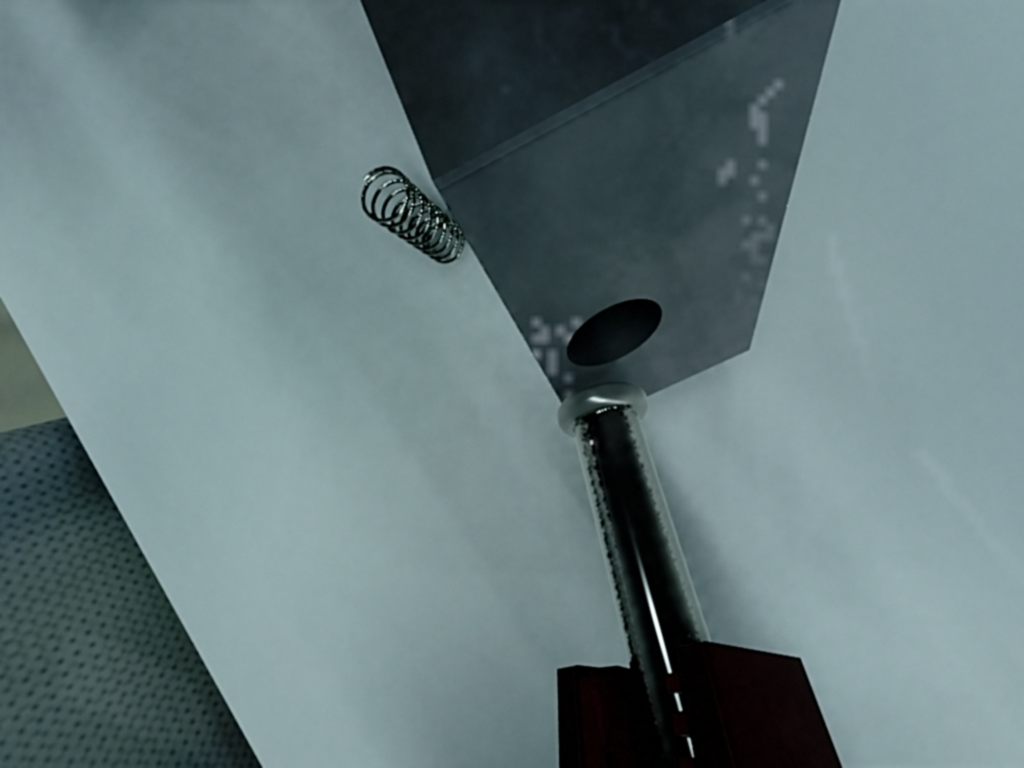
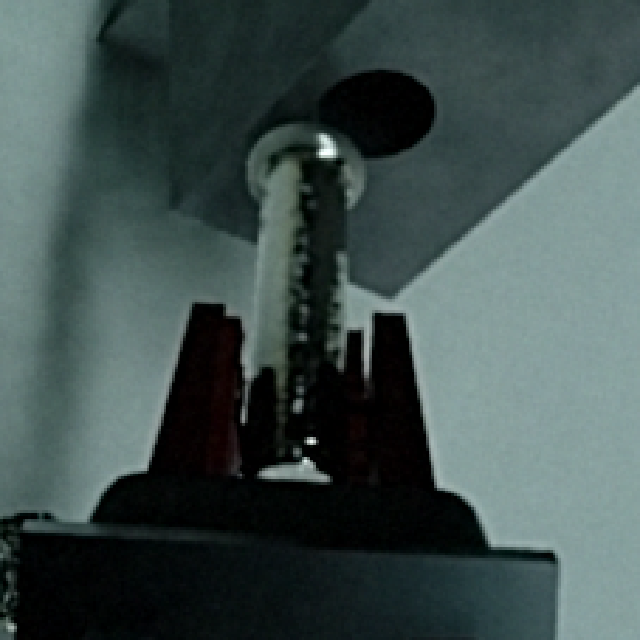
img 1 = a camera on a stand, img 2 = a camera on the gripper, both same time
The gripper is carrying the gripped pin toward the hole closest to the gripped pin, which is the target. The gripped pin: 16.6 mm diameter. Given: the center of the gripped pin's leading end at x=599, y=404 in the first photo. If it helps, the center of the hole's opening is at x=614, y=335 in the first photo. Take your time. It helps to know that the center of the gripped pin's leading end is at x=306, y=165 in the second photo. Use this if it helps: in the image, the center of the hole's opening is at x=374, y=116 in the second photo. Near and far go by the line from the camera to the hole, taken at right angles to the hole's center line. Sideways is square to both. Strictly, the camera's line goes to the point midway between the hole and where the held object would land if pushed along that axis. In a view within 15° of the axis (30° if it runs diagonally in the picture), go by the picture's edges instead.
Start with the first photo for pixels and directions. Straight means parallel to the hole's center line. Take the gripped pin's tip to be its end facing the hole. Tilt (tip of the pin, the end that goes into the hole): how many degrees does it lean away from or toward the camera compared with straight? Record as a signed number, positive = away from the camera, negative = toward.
4.1°
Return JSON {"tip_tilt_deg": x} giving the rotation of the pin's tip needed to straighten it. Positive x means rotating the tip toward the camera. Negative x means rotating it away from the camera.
{"tip_tilt_deg": 4.1}
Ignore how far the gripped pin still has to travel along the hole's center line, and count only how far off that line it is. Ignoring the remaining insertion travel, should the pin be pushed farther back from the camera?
No.
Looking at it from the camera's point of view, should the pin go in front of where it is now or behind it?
front
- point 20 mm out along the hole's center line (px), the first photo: x=669, y=432
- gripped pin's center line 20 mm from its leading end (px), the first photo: x=629, y=510
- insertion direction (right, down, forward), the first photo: [-0.32, -0.81, 0.49]
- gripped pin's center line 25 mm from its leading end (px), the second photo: x=301, y=284
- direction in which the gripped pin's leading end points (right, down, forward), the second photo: [0.07, -0.58, 0.81]
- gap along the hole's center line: 7 mm
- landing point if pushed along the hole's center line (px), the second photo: x=302, y=129
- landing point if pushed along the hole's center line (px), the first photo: x=584, y=372
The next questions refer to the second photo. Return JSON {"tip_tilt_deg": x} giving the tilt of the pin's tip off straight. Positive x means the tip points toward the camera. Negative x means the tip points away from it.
{"tip_tilt_deg": -8.9}
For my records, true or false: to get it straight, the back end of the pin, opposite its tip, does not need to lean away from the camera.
False
